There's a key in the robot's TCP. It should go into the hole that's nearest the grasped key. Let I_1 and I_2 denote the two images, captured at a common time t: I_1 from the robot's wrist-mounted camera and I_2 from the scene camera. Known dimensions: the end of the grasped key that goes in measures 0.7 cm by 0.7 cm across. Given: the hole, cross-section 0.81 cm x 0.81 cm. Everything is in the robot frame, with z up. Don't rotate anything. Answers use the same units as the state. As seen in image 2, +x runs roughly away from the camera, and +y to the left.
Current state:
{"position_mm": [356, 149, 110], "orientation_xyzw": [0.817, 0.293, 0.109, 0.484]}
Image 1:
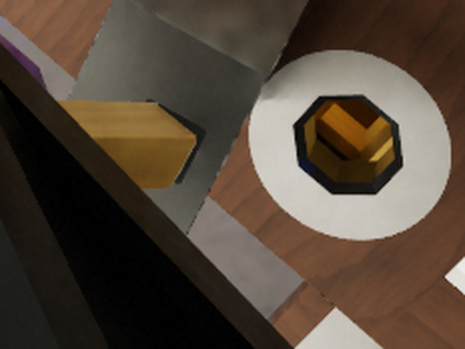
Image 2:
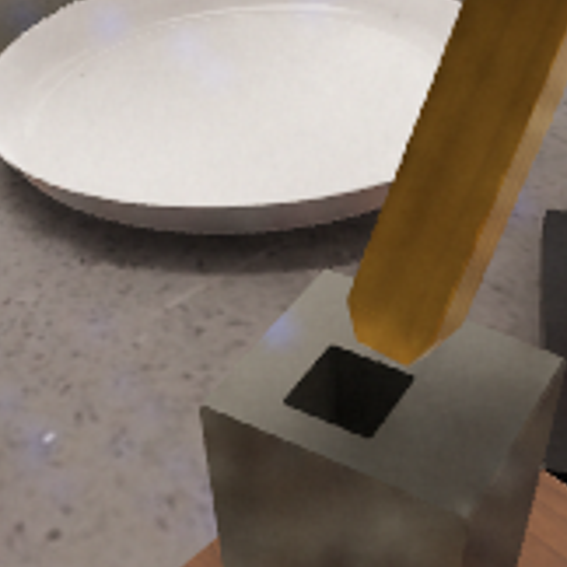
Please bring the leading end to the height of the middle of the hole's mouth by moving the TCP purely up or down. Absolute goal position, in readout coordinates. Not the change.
[356, 149, 102]
